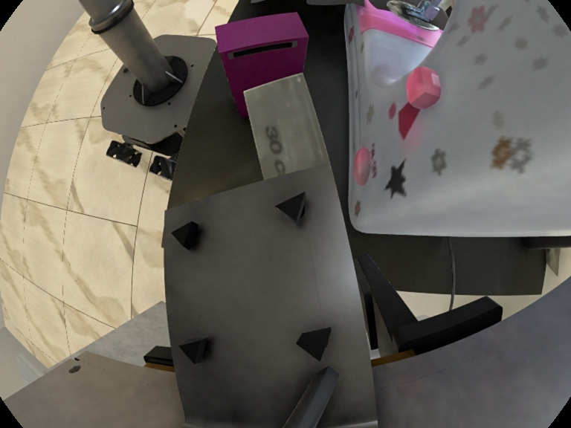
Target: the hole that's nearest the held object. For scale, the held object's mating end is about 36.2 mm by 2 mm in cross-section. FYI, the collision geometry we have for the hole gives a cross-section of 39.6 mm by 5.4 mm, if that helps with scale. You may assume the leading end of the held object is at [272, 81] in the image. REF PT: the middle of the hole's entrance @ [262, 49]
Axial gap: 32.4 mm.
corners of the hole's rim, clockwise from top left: [232, 52], [292, 41], [292, 47], [233, 57]
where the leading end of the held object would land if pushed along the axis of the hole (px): [261, 45]
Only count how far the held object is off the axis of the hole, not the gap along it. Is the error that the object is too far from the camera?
No
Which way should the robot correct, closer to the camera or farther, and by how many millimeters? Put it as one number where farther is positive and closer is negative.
+3.9 mm
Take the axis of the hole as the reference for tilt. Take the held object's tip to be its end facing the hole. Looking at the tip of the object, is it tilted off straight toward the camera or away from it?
Toward
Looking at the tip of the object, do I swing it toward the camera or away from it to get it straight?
Away
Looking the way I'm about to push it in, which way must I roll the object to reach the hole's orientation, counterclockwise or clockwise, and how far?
Clockwise, 14°.
